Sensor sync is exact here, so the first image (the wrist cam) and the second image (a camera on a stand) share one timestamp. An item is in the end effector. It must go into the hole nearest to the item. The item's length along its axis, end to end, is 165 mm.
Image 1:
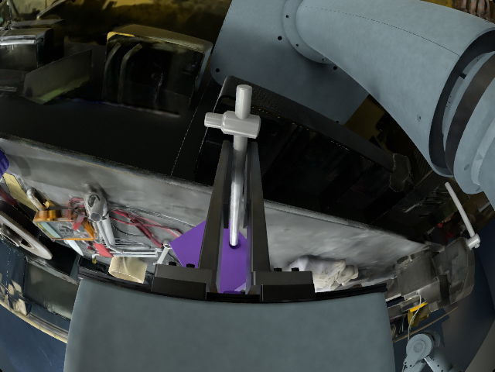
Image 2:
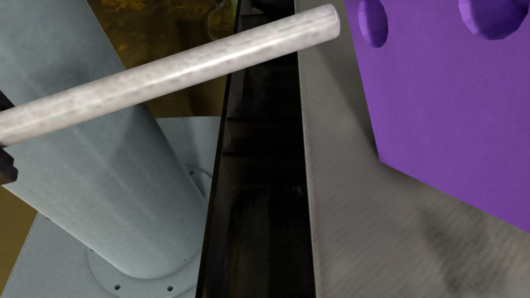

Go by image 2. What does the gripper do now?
Swing the item's rear end 8.5° closer to the camera, pivoting on its leading end. Move the item 3.8 mm down in the image and 3.4 mm farther from the camera. Then guide it straight in.
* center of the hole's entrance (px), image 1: (235, 243)
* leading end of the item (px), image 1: (233, 242)
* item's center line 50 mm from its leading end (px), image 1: (235, 214)
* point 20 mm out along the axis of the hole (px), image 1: (233, 235)
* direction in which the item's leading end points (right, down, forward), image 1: [-0.09, 0.71, 0.70]
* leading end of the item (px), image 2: (335, 19)
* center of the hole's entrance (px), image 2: (372, 22)
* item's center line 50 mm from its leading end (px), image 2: (157, 76)
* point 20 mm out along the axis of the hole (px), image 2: (309, 44)
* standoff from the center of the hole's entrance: 12.3 mm
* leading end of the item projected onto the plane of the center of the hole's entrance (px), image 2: (375, 6)
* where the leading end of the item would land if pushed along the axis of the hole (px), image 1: (234, 247)
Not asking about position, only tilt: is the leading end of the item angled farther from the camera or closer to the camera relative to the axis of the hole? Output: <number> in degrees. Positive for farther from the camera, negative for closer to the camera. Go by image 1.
-2.9
